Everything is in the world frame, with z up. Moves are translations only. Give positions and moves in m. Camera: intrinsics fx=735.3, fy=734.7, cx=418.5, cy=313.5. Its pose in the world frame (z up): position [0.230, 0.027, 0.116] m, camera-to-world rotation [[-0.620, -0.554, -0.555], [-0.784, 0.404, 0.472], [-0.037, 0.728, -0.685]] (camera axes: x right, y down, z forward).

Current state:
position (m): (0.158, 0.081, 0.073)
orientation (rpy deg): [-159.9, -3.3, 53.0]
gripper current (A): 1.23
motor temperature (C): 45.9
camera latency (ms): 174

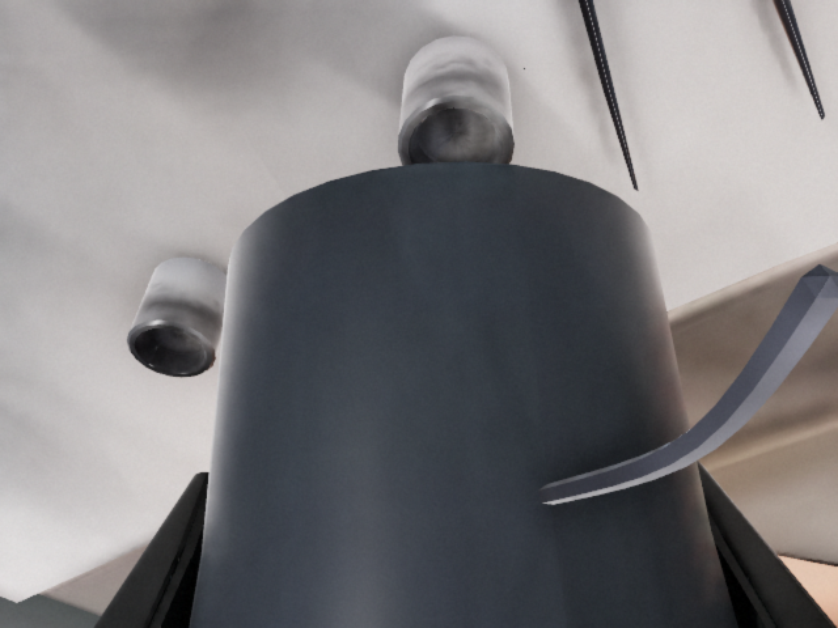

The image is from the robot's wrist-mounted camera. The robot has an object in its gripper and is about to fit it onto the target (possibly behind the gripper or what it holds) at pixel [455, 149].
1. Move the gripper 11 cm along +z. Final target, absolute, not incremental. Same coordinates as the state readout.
(0.158, 0.081, 0.183)
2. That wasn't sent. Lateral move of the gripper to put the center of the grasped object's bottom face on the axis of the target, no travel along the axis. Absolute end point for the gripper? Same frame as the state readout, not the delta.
(0.157, 0.079, 0.073)
